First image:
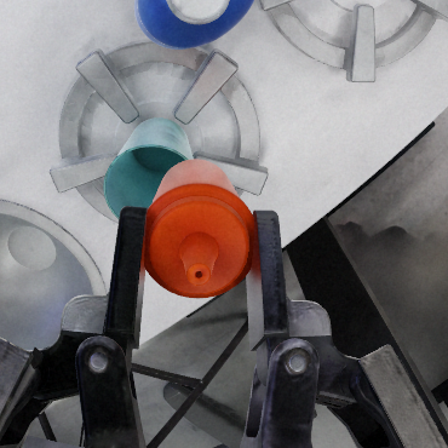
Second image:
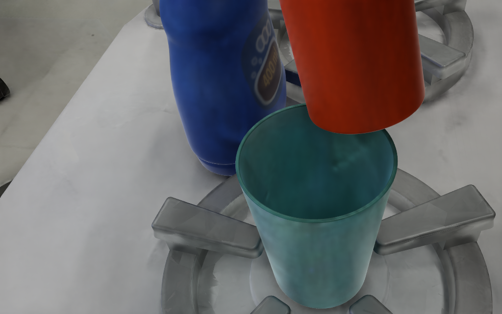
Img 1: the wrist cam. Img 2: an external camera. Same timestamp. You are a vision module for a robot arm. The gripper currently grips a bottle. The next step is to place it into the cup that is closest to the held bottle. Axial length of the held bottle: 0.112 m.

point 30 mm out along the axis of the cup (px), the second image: (310, 78)
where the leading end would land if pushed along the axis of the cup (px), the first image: (195, 188)
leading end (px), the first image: (195, 195)
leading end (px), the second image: (365, 103)

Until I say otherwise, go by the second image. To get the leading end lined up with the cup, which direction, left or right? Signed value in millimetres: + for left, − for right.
+15.2

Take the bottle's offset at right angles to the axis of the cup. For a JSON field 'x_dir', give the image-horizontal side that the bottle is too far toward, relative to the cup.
right

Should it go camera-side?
Yes.

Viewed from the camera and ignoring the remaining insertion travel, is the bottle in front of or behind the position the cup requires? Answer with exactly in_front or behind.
behind
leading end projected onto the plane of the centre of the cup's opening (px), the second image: (364, 121)

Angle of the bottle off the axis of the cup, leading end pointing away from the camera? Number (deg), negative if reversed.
-12

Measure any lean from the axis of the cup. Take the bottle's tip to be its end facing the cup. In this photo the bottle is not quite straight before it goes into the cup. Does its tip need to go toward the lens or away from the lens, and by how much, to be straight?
Away from the lens, 12°
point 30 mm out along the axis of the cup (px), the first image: (147, 220)
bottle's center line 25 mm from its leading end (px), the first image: (196, 204)
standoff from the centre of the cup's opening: 7.6 mm
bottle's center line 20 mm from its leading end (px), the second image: (353, 43)
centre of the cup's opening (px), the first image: (152, 190)

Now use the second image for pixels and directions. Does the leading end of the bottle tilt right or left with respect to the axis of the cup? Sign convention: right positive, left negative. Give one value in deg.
+11
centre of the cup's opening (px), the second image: (314, 155)

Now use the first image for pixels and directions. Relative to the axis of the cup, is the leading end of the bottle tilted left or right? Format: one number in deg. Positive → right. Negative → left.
+2

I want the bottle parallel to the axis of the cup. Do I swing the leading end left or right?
left
